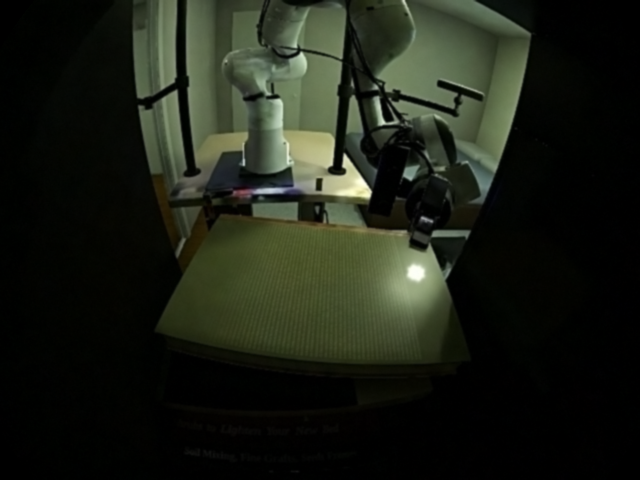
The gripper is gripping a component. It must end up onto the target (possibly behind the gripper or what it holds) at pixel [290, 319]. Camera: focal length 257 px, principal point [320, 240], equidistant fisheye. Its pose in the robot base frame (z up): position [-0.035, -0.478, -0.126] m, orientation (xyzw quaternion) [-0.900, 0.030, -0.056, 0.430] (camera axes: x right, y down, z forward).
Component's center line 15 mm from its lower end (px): [319, 283]

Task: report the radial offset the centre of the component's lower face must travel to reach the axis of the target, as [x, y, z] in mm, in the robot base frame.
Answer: [-26.3, -16.5, 0.0]
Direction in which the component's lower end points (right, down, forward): [-0.08, 0.78, 0.62]

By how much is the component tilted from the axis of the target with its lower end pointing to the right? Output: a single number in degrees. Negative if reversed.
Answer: -0.4

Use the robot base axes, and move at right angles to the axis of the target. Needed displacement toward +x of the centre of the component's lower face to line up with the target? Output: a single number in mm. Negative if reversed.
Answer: -26.3
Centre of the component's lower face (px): [317, 294]
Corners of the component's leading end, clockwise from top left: [223, 231], [419, 250], [455, 374], [166, 348]
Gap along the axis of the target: 16.1 mm

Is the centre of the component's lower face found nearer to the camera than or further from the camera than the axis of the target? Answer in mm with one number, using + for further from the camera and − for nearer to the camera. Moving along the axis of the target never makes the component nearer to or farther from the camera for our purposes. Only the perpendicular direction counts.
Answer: 19.1

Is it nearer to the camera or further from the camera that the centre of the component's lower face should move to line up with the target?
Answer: Nearer
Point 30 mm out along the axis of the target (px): [290, 299]

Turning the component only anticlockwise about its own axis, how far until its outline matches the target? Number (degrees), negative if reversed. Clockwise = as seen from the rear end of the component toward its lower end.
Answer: 9.0

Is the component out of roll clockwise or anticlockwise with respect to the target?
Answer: Clockwise
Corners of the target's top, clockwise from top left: [194, 256], [383, 254], [434, 390], [154, 400]

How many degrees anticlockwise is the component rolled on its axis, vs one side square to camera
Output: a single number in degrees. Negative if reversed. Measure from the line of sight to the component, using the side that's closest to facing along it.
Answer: 1.8

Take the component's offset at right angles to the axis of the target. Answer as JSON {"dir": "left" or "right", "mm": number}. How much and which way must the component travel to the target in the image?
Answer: {"dir": "left", "mm": 24.5}

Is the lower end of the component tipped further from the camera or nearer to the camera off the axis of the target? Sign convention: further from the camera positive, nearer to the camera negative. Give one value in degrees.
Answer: -0.4
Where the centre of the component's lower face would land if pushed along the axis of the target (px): [316, 304]
